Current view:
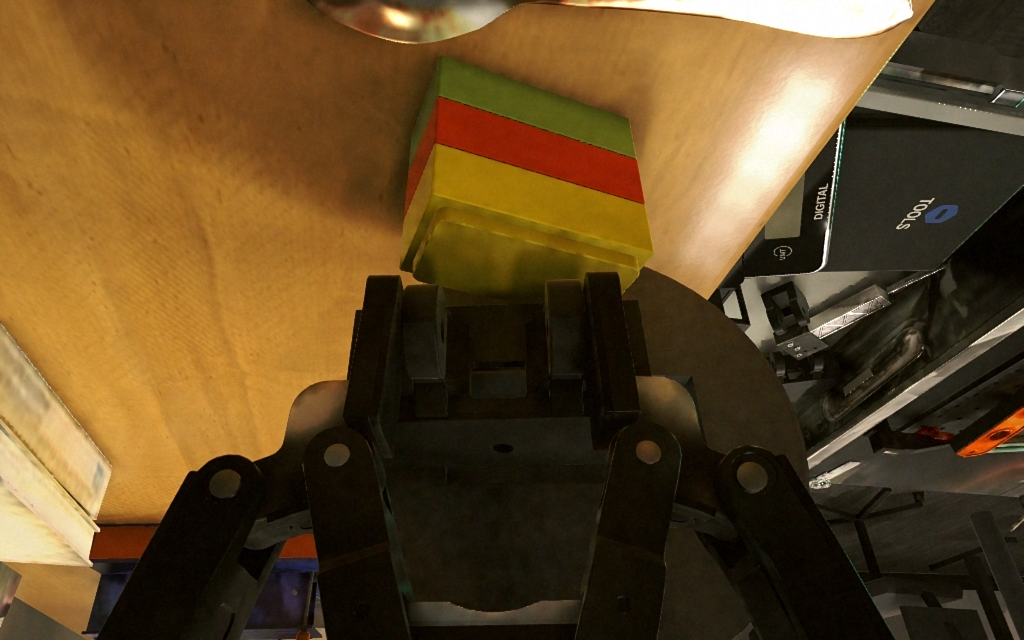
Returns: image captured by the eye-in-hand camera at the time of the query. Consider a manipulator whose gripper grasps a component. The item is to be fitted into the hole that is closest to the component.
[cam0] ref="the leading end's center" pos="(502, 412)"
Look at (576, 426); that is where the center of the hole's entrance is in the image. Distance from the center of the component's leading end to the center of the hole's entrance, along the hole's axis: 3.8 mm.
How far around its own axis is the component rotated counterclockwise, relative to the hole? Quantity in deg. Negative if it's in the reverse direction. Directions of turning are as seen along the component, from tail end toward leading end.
0
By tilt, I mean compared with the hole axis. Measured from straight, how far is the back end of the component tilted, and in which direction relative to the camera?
2°, toward the camera
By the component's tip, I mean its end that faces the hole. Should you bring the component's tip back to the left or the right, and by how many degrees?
The left, 6°
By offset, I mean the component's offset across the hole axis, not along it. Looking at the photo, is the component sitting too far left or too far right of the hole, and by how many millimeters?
Too far left, 22 mm
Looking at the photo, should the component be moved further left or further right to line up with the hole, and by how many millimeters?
Further right, 22 mm
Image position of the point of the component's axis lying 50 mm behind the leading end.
(493, 315)
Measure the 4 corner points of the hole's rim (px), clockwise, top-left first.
(447, 373), (692, 375), (715, 483), (444, 484)
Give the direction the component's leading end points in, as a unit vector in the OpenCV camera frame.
[0.03, 0.57, 0.82]
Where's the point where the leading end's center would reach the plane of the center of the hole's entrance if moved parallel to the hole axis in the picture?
(501, 418)
